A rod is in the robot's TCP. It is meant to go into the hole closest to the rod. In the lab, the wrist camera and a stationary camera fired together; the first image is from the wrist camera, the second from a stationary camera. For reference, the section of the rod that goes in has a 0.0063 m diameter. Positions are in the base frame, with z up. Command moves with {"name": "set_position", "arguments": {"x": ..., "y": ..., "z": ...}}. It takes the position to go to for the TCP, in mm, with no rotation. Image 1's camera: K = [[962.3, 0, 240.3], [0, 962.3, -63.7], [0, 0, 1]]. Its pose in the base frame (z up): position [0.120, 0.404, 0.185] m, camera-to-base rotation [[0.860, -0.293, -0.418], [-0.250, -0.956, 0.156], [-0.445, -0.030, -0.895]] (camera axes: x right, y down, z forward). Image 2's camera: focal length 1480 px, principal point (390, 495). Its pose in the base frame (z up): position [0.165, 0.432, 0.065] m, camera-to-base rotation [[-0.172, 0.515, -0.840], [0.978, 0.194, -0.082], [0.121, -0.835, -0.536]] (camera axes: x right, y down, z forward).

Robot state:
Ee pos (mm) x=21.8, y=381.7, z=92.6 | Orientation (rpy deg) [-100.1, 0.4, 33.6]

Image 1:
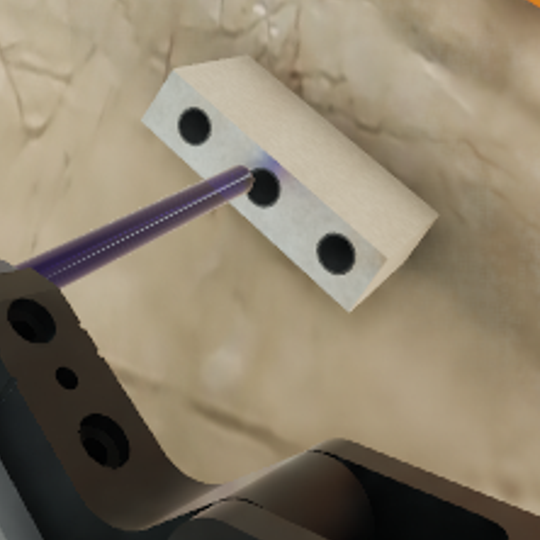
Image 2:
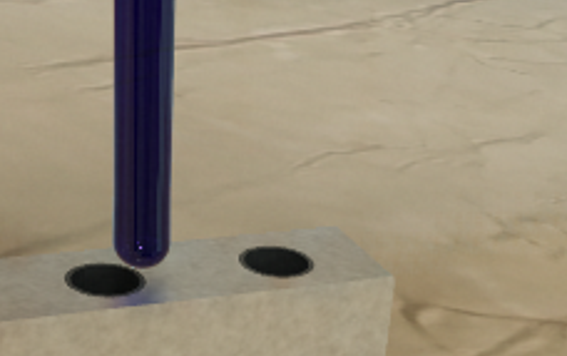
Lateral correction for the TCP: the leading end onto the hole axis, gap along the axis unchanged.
{"name": "set_position", "arguments": {"x": 24.9, "y": 378.6, "z": 92.6}}

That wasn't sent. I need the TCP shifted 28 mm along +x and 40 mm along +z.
{"name": "set_position", "arguments": {"x": 49.8, "y": 381.7, "z": 132.6}}
